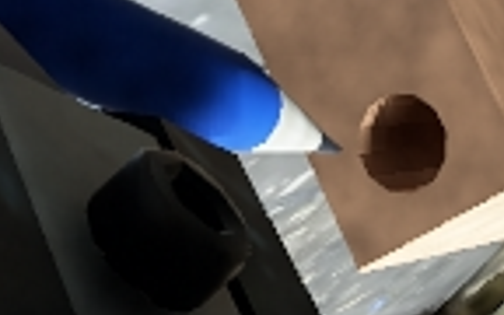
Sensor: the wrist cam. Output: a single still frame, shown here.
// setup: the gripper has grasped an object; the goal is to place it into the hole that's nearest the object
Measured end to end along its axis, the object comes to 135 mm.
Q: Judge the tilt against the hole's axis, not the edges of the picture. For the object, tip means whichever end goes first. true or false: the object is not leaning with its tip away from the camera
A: true
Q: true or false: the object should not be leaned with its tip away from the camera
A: false
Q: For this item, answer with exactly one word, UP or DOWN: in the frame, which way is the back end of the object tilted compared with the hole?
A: UP
